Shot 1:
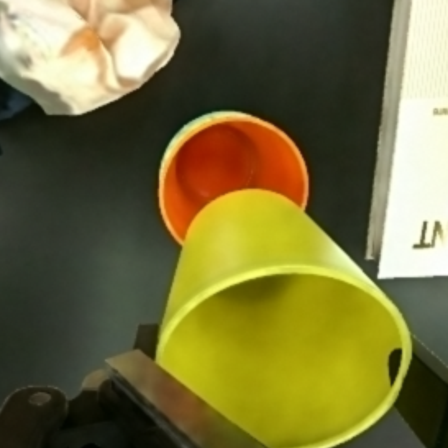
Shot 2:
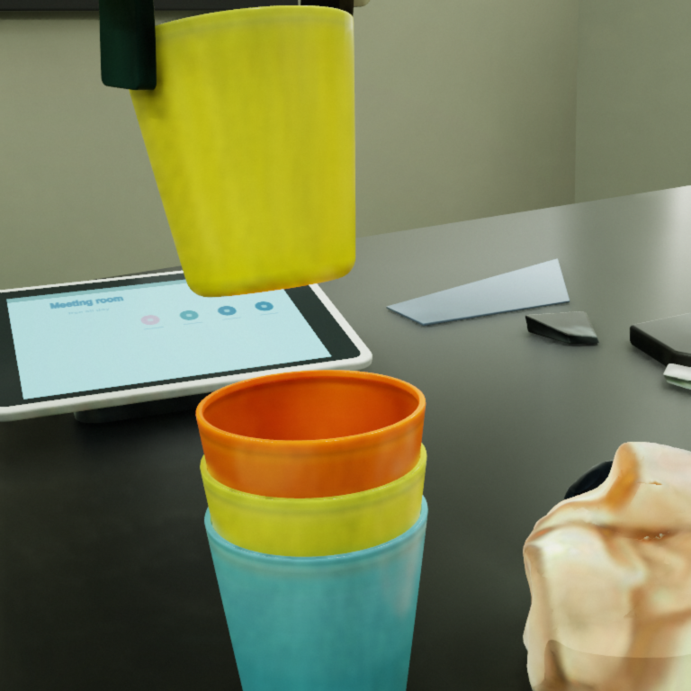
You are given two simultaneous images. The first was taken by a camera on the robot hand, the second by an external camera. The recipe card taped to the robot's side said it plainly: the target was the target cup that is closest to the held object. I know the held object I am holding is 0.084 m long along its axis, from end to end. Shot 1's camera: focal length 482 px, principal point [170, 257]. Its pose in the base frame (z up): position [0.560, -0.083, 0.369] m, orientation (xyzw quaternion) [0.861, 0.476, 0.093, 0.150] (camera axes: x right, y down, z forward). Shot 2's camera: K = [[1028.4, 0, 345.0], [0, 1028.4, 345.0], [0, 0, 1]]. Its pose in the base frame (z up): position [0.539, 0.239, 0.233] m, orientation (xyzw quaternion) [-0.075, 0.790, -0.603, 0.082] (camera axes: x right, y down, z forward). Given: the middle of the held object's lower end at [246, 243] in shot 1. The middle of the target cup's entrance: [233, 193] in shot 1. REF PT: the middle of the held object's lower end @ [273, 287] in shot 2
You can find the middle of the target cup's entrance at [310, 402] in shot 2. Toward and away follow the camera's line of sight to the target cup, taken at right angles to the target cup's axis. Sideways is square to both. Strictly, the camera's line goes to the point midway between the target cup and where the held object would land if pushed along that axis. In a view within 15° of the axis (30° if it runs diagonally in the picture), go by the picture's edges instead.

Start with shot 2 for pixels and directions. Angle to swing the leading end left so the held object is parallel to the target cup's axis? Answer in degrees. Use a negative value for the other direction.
5
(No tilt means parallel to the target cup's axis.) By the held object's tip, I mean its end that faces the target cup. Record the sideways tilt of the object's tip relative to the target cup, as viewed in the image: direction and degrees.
Right, 5°
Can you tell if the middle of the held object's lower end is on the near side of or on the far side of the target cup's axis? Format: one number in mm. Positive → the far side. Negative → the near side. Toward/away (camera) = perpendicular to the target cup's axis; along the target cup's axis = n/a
9.8
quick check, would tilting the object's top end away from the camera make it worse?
yes
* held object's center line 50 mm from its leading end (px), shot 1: [263, 309]
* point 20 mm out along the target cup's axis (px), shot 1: [239, 203]
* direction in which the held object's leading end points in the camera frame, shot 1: [0.02, -0.50, 0.86]
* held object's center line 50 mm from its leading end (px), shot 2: [251, 138]
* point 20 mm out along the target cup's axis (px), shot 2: [308, 345]
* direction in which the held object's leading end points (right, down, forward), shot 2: [0.14, 0.98, 0.12]
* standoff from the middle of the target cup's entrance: 38.3 mm
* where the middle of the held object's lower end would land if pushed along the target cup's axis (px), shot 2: [280, 395]
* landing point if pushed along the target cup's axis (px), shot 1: [234, 220]
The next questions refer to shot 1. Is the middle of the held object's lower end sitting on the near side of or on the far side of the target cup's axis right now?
far side
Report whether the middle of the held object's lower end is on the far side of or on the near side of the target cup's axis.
far side
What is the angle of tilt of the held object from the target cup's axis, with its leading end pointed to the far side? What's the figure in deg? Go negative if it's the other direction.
-8
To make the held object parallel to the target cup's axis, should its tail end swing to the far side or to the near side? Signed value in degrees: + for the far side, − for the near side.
-8
